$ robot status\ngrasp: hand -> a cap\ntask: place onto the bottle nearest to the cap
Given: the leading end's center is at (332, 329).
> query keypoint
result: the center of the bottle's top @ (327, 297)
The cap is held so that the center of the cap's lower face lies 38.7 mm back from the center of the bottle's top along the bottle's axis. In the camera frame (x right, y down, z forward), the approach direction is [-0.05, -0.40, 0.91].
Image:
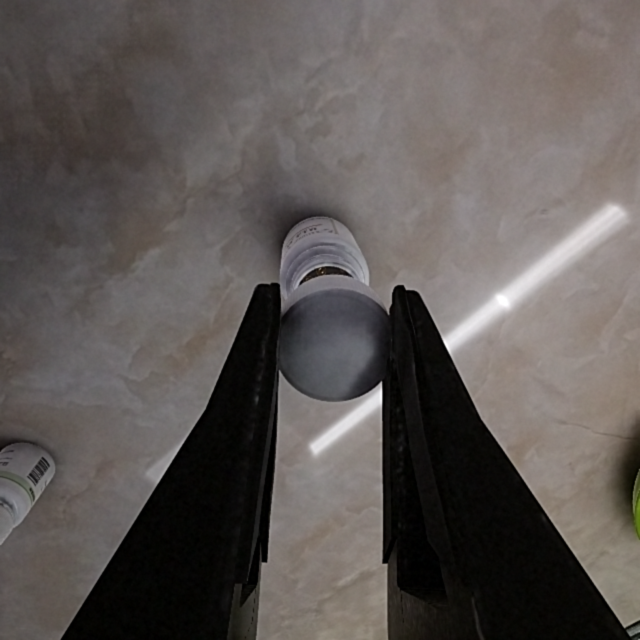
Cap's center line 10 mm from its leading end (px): (334, 344)
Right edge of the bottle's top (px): (363, 290)
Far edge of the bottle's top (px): (334, 329)
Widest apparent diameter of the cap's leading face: 112 px
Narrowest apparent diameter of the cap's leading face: 104 px
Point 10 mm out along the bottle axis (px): (330, 308)
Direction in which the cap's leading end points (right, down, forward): [-0.02, -0.33, 0.94]
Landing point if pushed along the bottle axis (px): (323, 280)
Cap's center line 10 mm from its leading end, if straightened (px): (336, 346)
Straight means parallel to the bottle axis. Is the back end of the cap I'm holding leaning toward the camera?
Yes.
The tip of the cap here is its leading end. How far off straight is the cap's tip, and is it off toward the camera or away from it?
4.6°, away from the camera
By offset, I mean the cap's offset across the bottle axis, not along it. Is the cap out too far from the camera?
No
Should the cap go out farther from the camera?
Yes
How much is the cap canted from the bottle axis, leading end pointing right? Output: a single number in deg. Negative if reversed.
1.0
